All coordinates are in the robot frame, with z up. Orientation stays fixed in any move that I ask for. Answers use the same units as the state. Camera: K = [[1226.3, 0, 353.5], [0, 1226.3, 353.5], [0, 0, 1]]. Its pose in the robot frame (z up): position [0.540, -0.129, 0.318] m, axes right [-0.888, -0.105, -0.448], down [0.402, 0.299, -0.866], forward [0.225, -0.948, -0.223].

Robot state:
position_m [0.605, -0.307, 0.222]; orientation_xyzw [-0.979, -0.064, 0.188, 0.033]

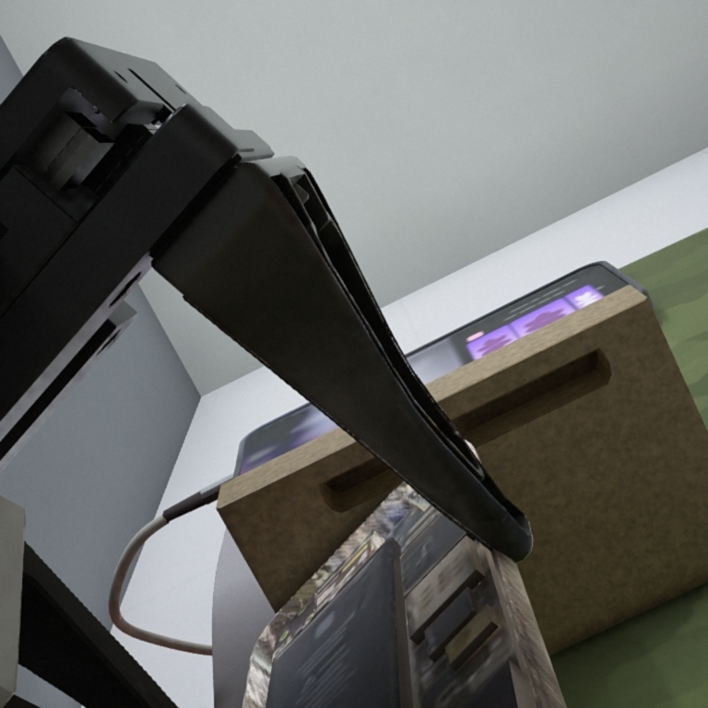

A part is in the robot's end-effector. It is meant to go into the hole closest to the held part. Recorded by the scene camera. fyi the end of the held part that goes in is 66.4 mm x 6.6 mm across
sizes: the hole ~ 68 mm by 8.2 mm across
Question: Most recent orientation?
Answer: [-0.979, -0.064, 0.188, 0.033]
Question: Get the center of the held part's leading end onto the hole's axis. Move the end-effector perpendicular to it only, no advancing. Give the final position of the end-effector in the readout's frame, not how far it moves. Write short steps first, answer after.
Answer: Now at [0.605, -0.307, 0.222]
Move by [-0.030, -0.005, 0.011]
x: 0.605 - 0.030 = 0.575
y: -0.307 - 0.005 = -0.312
z: 0.222 + 0.011 = 0.233
So: [0.575, -0.312, 0.233]
